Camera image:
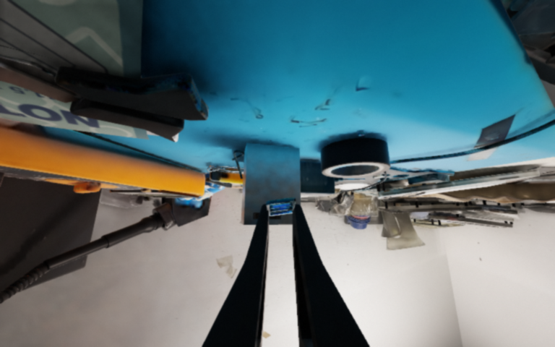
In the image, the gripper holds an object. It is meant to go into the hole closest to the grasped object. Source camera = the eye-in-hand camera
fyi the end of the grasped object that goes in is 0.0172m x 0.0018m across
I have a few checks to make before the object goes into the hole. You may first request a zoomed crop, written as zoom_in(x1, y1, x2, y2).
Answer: zoom_in(230, 150, 330, 250)
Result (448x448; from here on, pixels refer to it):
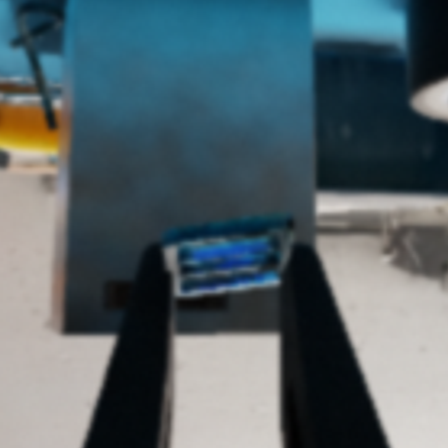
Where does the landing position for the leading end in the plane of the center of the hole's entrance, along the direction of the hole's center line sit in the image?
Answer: (189,285)
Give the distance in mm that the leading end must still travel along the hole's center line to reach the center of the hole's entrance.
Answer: Unclear from nearly end-on: probably 18 to 34 mm. A side view would help.
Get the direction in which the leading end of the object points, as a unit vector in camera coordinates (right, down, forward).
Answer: [-0.07, 0.35, 0.94]
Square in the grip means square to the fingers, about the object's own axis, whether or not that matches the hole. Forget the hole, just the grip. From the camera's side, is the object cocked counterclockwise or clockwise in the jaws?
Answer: counterclockwise
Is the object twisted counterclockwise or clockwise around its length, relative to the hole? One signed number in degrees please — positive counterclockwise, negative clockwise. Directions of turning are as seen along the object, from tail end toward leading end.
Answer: 6.9
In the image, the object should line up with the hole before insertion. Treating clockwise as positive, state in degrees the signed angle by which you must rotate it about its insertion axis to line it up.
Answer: +6.9°
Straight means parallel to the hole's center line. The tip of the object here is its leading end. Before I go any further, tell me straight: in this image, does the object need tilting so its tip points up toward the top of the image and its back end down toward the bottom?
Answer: Yes
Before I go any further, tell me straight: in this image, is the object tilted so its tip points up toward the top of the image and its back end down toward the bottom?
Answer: No
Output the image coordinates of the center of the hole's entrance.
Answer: (167,296)
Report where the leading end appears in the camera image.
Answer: (227,284)
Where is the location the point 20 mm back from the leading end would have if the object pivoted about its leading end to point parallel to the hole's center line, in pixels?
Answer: (271,282)
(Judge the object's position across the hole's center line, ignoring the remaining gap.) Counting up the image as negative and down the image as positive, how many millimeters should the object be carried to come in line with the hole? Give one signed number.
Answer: +1.7 mm
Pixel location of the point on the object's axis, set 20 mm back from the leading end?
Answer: (242,259)
